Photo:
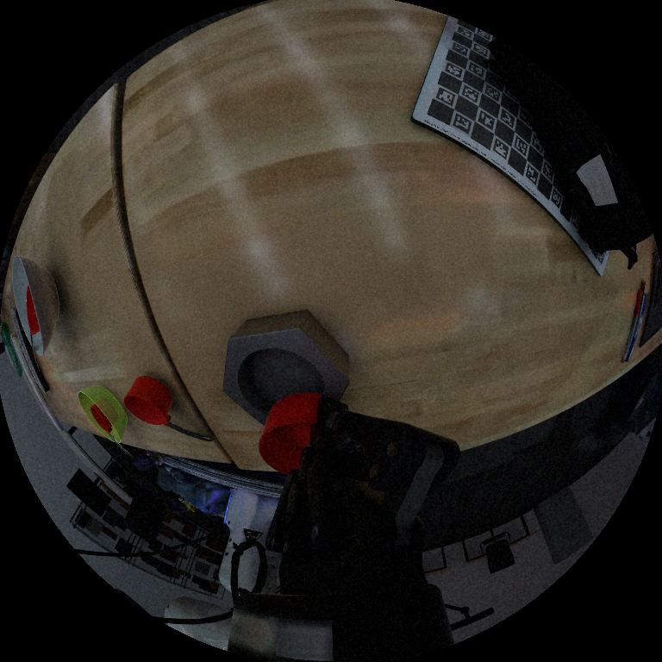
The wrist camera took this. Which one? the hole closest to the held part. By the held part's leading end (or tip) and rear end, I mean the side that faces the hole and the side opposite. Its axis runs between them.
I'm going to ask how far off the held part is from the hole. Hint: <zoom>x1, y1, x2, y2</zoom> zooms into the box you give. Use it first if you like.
<zoom>190, 260, 460, 530</zoom>
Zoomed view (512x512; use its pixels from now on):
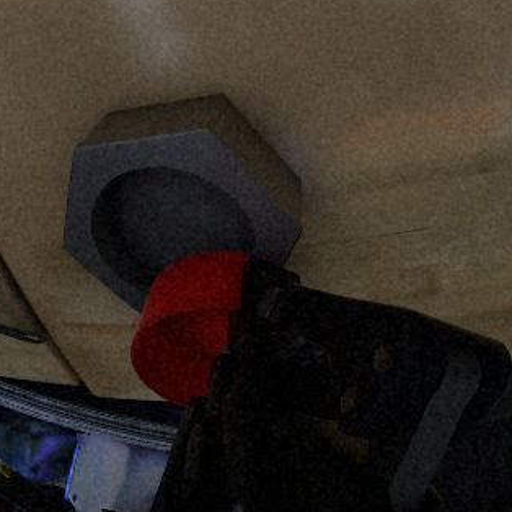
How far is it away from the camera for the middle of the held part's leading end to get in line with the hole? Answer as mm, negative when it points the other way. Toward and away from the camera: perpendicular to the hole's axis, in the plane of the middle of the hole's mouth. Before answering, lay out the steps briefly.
Leading end at [227, 308], hole at [170, 242]
Gap along the axis ≈ 4.2 mm
Pushed straight in, it lands at [228, 301]
Its miss has a component of 41.4 px further from the camera
Scale that way ≈ 1.62 px/mm
Offset = 41.4 / 1.62 = 25.6 mm
Final answer: -25.6
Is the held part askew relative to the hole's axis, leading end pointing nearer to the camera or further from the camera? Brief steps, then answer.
If it were straight, the held part would be seen about 48° from end-on
It's seen about 46° from end-on
Its rear end leans 48 - 46 = 2° nearer to the camera, so its leading end points further from the camera
Final answer: further
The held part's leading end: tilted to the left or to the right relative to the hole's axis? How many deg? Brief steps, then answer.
Leading end at [227, 308]
20 mm back along its center line: [224, 341]
If it were straight, that would be at [221, 342]
The difference has a component of 3.4 px to the right
At about 2.41 px/mm, that's 3.4 / 2.41 = 1.4 mm
Its rear end leans asin(1.4 / 20) = 4° that way, so its leading end points to the left
Final answer: left, 4°
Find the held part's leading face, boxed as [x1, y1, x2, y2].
[150, 248, 304, 355]
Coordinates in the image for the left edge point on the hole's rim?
[90, 217]
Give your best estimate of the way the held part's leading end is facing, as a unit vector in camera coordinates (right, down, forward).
[-0.02, -0.39, 0.92]
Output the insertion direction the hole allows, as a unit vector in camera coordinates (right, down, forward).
[0.06, -0.41, 0.91]
